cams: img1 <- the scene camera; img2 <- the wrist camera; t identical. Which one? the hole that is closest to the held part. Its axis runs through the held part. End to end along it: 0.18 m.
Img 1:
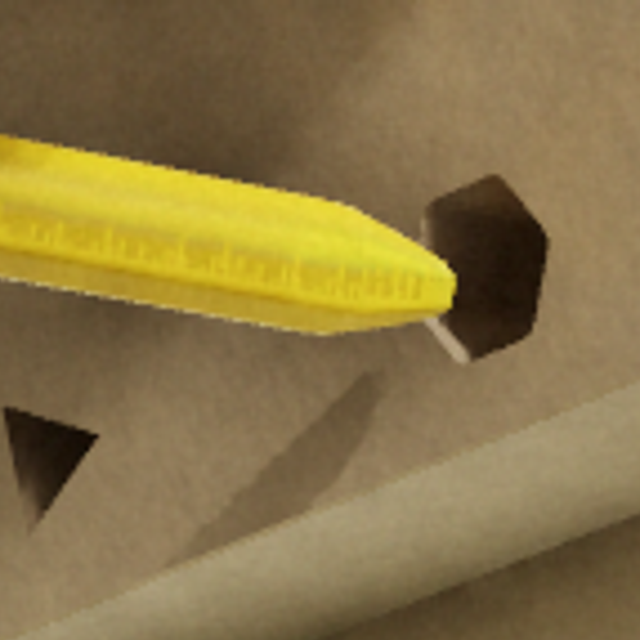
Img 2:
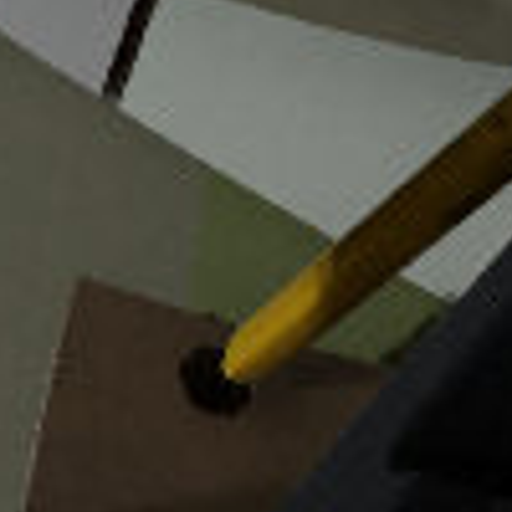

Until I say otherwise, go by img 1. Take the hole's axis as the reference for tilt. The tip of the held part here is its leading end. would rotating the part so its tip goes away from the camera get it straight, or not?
yes

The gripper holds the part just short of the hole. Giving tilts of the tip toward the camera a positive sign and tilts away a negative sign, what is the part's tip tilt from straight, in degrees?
+14°

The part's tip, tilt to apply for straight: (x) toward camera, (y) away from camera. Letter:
y

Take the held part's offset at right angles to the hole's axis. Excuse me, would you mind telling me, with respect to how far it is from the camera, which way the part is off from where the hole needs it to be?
Too far from the camera

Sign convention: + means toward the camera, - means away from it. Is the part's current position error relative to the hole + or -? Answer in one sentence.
The error is -.

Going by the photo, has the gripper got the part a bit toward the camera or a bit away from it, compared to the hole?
A bit away from the camera, 1.1 mm.

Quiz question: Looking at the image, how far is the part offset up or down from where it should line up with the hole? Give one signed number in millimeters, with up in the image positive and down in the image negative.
-1.6 mm

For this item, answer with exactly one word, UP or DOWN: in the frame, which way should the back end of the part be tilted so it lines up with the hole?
DOWN
